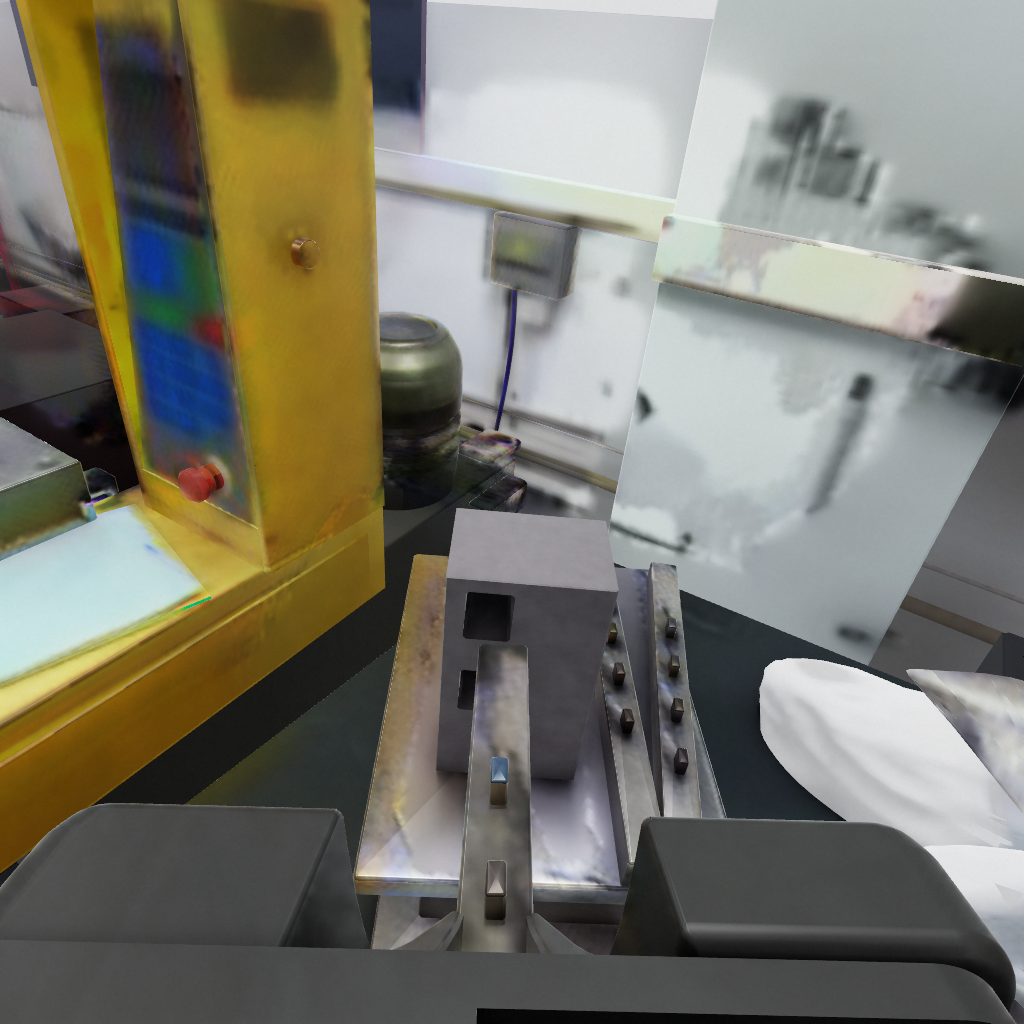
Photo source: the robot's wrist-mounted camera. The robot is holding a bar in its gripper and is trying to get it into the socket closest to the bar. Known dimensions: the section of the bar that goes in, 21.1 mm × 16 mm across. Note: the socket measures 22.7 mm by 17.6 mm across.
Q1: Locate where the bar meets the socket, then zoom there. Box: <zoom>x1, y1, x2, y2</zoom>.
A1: <zoom>330, 540, 690, 900</zoom>
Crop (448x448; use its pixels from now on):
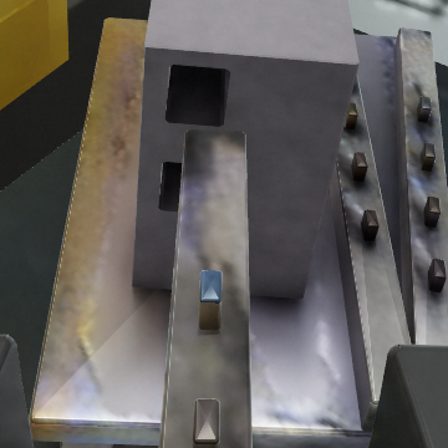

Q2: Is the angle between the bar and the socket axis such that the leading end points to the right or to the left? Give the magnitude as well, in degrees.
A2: 0 deg

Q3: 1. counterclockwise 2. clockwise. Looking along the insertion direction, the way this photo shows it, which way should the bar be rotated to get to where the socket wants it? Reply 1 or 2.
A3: 2

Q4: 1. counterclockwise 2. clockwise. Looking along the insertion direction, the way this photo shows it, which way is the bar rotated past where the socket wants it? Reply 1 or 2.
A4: 1

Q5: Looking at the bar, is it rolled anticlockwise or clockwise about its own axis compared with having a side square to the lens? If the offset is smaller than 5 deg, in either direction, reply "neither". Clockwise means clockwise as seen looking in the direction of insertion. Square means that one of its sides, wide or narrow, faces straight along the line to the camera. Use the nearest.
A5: neither

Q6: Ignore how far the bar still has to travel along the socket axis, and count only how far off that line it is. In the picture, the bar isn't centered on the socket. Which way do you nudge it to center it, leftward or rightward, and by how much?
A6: Leftward, 5.8 mm

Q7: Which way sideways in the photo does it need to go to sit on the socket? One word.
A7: left

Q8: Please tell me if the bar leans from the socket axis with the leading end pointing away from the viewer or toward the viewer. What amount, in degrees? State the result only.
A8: 7 deg away
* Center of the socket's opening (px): [197, 96]
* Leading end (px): [214, 159]
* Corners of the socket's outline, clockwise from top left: [169, 64], [230, 69], [223, 127], [164, 122]
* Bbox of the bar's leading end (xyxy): [184, 127, 246, 190]
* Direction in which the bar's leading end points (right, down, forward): [0.01, -0.45, 0.89]
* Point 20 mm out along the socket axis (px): [193, 146]
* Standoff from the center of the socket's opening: 24.7 mm
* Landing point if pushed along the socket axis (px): [216, 96]
